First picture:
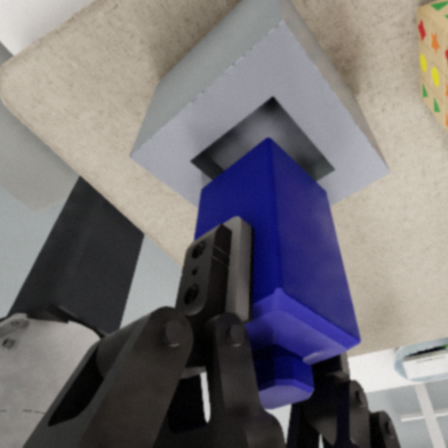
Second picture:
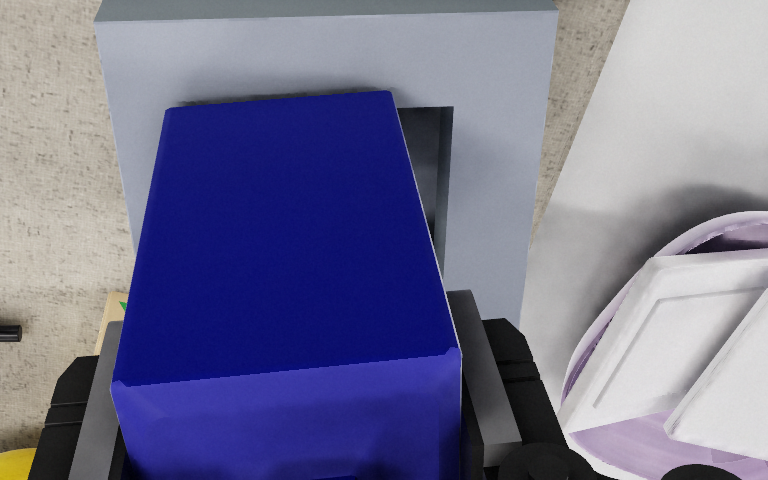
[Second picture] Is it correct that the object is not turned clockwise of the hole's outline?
Yes
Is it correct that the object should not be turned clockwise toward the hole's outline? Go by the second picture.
No
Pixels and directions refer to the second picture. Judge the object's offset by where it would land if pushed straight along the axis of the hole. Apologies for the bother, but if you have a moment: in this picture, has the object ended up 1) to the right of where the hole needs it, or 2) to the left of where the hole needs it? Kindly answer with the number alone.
2
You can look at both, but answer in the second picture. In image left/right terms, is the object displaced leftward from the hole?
Yes
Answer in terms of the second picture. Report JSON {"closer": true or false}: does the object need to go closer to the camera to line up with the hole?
{"closer": false}
